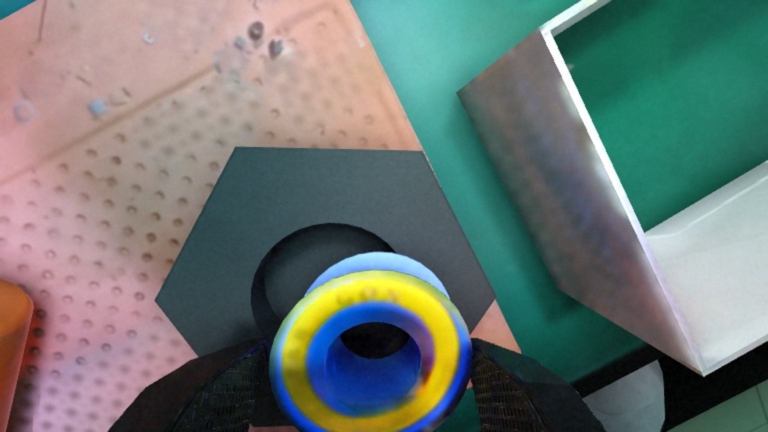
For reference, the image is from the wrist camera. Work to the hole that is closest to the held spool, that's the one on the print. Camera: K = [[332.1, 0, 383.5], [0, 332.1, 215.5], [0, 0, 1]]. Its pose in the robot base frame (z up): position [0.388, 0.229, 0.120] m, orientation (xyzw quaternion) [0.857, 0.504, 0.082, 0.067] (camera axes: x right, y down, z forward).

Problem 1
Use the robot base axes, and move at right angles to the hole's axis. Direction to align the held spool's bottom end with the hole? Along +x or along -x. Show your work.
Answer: Move right ≈ -12.4 mm, along [0.52, 0.85, 0.00]
Move farther from the camera ≈ -6.7 mm, along [0.85, -0.52, 0.00]
x: -12.4 × 0.52 + -6.7 × 0.85 = -12.1 mm
=> -x
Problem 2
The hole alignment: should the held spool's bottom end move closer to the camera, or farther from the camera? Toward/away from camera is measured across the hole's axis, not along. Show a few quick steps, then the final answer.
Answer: Leading end at (375, 324), hole at (332, 299)
Gap along the axis ≈ 1.7 mm
Pushed straight in, it lands at (375, 321)
Its miss has a component of 22.1 px farther from the camera
Scale that way ≈ 3.28 px/mm
Offset = 22.1 / 3.28 = 6.7 mm
=> Closer
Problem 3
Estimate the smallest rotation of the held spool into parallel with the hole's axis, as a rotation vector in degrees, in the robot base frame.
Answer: [0, 1, 0]
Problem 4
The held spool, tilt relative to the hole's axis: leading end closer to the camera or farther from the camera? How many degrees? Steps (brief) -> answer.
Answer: Leading end at (375, 324)
20 mm back along its center line: (379, 370)
If it were straight, that would be at (380, 371)
The difference has a component of 1.6 px closer to the camera
At about 4.02 px/mm, that's 1.6 / 4.02 = 0.4 mm
Its back end leans asin(0.4 / 20) = 1° that way, so its leading end points farther from the camera
=> 1 degree farther
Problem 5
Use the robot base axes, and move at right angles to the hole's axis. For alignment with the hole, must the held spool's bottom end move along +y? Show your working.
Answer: Move right ≈ -12.4 mm, along [0.52, 0.85, 0.00]
Move farther from the camera ≈ -6.7 mm, along [0.85, -0.52, 0.00]
y: -12.4 × 0.85 + -6.7 × -0.52 = -7.1 mm
=> No
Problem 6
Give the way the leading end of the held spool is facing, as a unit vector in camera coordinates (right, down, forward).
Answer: [-0.07, -0.18, 0.98]
